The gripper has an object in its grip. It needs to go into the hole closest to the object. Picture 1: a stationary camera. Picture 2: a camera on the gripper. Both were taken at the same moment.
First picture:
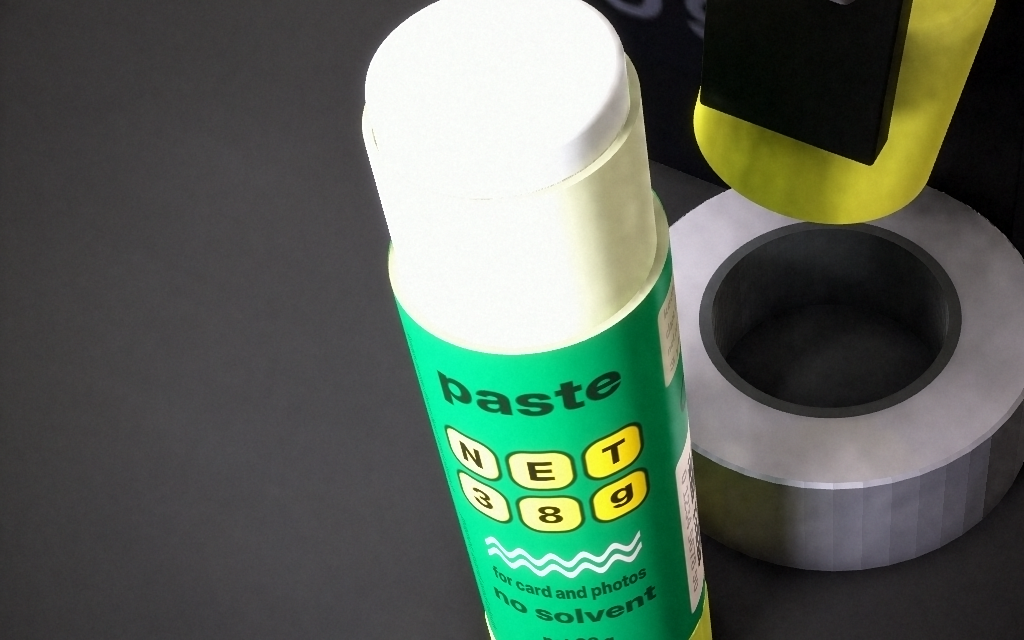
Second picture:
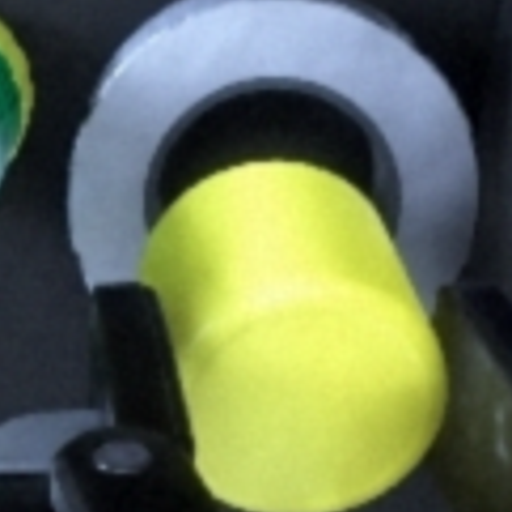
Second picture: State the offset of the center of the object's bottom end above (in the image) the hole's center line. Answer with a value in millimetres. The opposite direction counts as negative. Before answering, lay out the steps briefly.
Leading end at (264, 274), hole at (271, 203)
Gap along the axis ≈ 37.9 mm
Pushed straight in, it lands at (251, 196)
Its miss has a component of 5.7 px up in the image
Scale that way ≈ 6.65 px/mm
Offset = 5.7 / 6.65 = 0.9 mm
So: 0.9
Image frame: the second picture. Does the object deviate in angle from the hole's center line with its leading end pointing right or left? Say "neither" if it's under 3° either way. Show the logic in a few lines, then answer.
Leading end at (264, 274)
20 mm back along its center line: (292, 363)
If it were straight, that would be at (273, 329)
The difference has a component of 21.2 px right
At about 9.14 px/mm, that's 21.2 / 9.14 = 2.3 mm
Its tail end leans asin(2.3 / 20) = 7° that way, so its leading end points left
So: Left
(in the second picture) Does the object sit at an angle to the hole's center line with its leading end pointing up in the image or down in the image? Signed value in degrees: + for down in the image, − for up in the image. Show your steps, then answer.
Leading end at (264, 274)
20 mm back along its center line: (292, 363)
If it were straight, that would be at (273, 329)
The difference has a component of 34.6 px down in the image
At about 8.54 px/mm, that's 34.6 / 8.54 = 4.1 mm
Its tail end leans asin(4.1 / 20) = 12° that way, so its leading end points up in the image
So: -12
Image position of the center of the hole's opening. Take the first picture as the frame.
(828, 314)
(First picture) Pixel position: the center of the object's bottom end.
(812, 136)
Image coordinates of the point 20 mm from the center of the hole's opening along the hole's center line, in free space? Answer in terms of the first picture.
(828, 219)
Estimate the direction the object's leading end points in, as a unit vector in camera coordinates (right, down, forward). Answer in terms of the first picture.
[-0.10, 0.64, 0.76]
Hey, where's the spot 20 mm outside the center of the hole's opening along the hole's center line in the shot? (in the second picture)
(279, 241)
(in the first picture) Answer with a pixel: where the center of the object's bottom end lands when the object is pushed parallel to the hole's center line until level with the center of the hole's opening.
(814, 326)
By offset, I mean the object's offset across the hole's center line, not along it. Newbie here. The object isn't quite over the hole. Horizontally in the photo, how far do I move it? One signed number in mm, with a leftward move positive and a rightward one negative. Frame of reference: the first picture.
-1.9 mm
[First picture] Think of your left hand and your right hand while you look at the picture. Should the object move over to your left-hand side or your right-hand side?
It should move over to the right-hand side.
